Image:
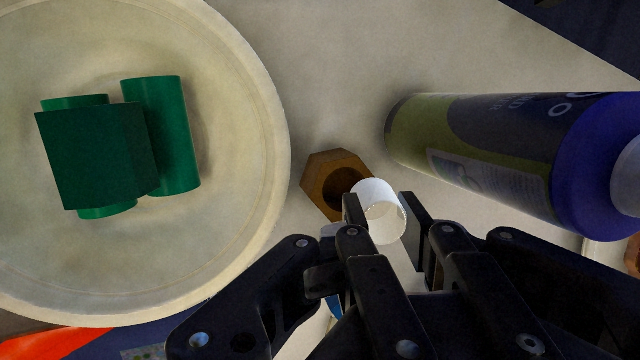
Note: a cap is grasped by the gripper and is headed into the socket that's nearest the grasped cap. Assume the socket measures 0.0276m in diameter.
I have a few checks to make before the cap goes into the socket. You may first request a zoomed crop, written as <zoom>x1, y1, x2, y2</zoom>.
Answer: <zoom>300, 130, 440, 270</zoom>
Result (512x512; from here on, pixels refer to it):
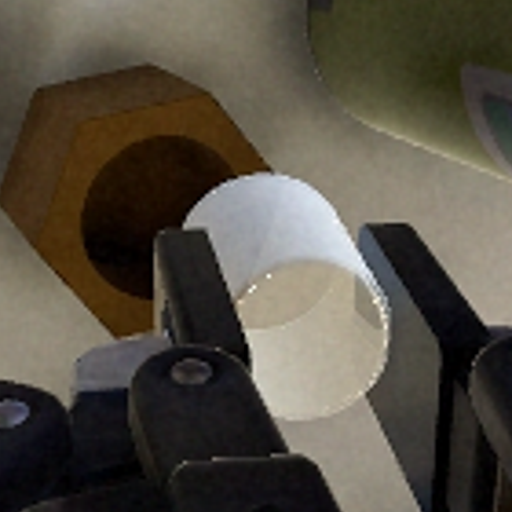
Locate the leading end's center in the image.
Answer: (260, 255)
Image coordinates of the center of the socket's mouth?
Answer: (163, 218)
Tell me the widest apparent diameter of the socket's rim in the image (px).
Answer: 171 px
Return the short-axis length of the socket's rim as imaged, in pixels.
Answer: 155 px
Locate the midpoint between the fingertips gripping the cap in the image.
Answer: (278, 289)
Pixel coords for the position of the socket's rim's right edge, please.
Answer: (243, 212)
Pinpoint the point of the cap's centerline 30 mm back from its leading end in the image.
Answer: (303, 336)
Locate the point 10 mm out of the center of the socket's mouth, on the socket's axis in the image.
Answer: (184, 235)
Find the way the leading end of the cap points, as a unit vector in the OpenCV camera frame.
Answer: [-0.04, -0.28, 0.96]
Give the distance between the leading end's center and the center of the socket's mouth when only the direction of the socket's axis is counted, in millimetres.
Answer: 25 mm
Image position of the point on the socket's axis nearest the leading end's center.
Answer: (219, 264)
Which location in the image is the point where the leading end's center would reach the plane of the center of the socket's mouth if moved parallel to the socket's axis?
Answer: (199, 210)
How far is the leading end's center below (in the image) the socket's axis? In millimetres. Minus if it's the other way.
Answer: -1
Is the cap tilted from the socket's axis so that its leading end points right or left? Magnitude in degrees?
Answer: right, 13°
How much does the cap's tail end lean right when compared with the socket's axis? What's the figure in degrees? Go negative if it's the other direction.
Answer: -13
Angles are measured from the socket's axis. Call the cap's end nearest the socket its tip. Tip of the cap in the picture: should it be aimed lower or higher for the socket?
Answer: lower
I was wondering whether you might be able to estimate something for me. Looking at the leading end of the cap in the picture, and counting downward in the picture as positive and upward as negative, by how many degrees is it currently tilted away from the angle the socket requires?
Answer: -2°
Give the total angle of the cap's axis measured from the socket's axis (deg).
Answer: 13°
